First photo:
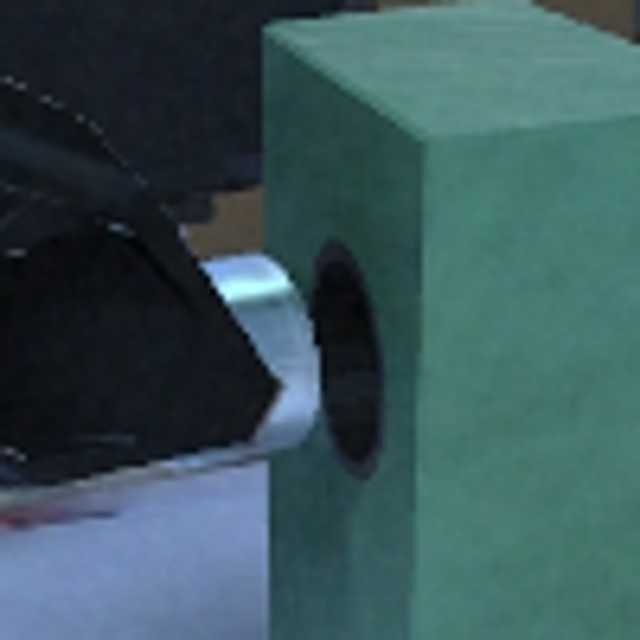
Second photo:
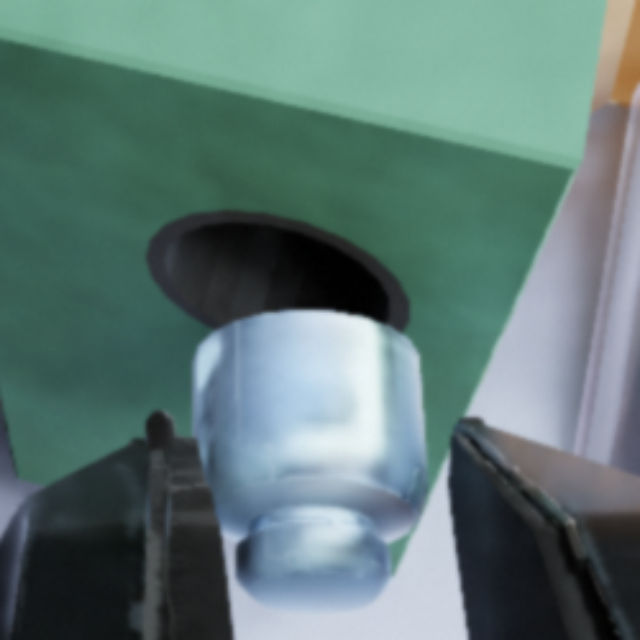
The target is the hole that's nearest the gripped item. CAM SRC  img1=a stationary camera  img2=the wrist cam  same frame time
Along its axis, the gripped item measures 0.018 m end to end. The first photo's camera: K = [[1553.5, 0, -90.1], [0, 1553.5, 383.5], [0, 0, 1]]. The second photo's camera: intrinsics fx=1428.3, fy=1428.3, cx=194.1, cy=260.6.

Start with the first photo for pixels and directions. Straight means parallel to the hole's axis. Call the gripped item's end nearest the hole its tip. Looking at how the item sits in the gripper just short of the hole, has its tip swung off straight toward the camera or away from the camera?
Its tip has swung 14° away from the camera.
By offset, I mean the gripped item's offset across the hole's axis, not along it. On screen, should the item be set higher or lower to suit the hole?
lower
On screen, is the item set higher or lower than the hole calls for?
higher
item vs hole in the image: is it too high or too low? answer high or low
high
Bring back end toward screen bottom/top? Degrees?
Toward screen top, 4°
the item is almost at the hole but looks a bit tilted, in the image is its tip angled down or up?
its tip is angled up.
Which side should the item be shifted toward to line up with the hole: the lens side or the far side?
the far side
